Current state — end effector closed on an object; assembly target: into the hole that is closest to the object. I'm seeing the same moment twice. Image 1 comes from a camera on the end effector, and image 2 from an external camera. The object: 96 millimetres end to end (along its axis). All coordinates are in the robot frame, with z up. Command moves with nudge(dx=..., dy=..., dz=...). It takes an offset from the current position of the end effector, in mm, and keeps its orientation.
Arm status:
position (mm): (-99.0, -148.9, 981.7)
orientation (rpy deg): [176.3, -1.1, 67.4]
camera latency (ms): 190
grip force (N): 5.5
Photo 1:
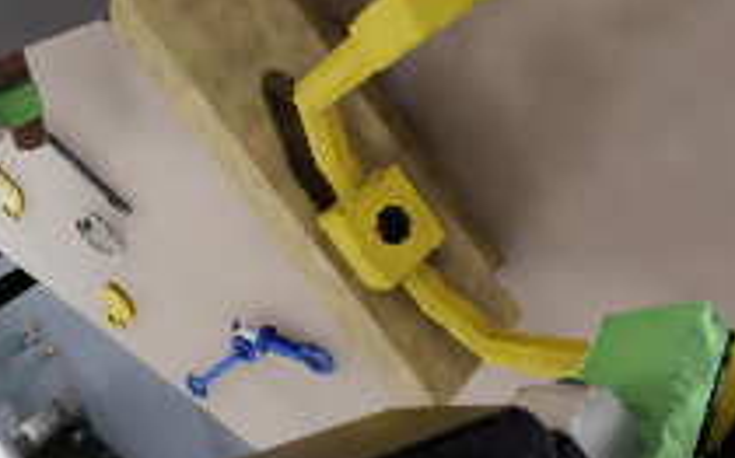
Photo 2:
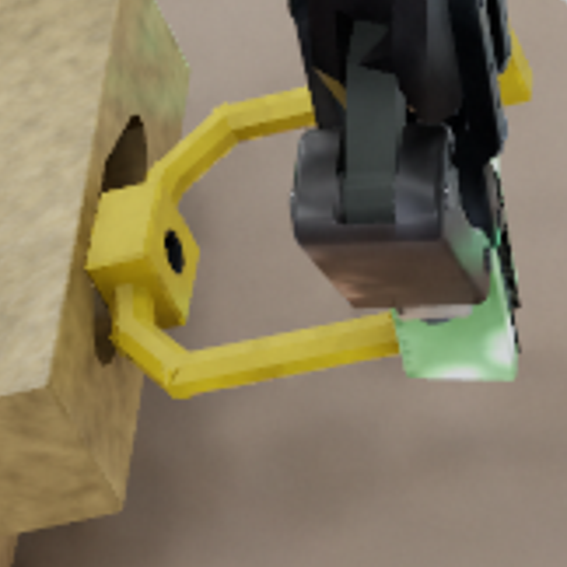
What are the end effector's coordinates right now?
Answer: (-99.0, -148.9, 981.7)
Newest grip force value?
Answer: 5.5 N
